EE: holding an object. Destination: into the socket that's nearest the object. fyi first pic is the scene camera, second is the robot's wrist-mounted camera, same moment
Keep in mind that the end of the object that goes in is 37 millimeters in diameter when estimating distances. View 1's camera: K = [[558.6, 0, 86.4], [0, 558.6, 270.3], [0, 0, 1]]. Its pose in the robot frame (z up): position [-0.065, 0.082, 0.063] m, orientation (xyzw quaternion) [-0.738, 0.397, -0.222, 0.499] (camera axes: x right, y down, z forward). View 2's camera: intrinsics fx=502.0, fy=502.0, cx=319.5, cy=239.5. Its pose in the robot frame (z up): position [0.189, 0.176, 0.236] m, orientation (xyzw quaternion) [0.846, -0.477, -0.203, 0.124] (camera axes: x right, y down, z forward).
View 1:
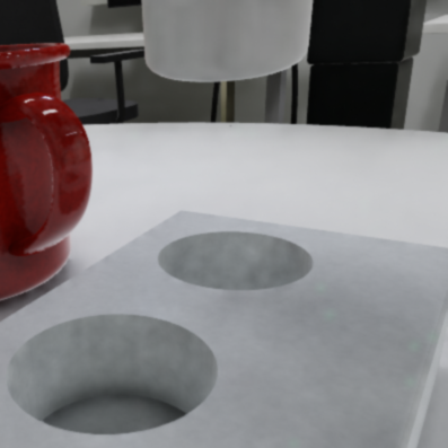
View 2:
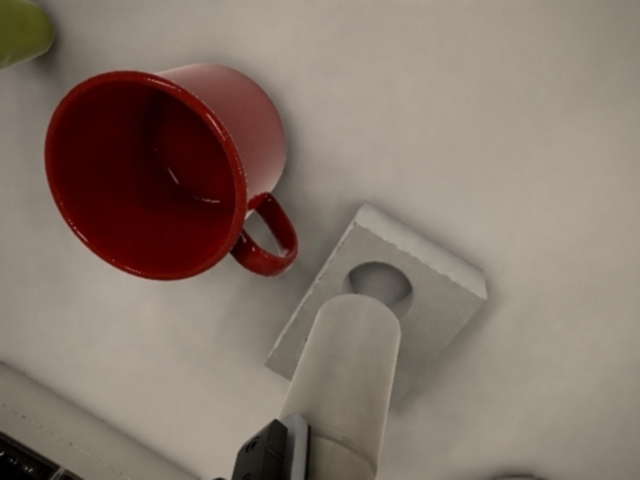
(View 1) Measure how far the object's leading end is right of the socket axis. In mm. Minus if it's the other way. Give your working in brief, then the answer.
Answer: Leading end at (223, 62), socket at (232, 257)
Gap along the axis ≈ 45.7 mm
Pushed straight in, it lands at (218, 242)
Its miss has a component of 14.7 px left
Scale that way ≈ 3.94 px/mm
Offset = 14.7 / 3.94 = 3.7 mm
=> -3.7
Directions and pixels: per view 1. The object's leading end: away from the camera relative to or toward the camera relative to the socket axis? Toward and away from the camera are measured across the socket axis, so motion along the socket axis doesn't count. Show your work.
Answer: View 1: leading end at (223, 62), socket at (232, 257)
View 2: leading end at (358, 324), socket at (376, 293)
Let g be the gap along the axis, d the offset away from view 1's camera, and s the offset to the right in view 1
s ≈ -3.7 mm
In view 1 it looks 46.1 mm out along the axis: 0.92 g + 0.39 d + 0.01 s = 46.1
In view 2 it looks 14.9 mm out along the axis: 0.51 g - 0.86 d - 0.06 s = 14.9
Solving: g = 45.9 mm, d = 10.1 mm
=> Away
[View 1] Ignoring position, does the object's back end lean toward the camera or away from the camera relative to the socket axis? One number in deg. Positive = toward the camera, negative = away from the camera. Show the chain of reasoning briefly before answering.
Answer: If it were straight, the object would be seen about 86° from end-on
It's seen about 76° from end-on
Its back end leans 86 - 76 = 10° toward the camera, so its leading end points away from the camera
=> +10
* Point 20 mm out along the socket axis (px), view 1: (236, 180)
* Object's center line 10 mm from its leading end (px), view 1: (224, 17)
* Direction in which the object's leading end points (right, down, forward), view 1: [0.12, 0.83, 0.54]
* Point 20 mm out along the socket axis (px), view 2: (371, 313)
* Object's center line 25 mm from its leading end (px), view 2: (346, 366)
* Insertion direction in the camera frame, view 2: [0.23, -0.40, 0.89]
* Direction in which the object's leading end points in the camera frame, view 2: [0.25, -0.54, 0.80]
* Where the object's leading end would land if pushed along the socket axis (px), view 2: (372, 275)
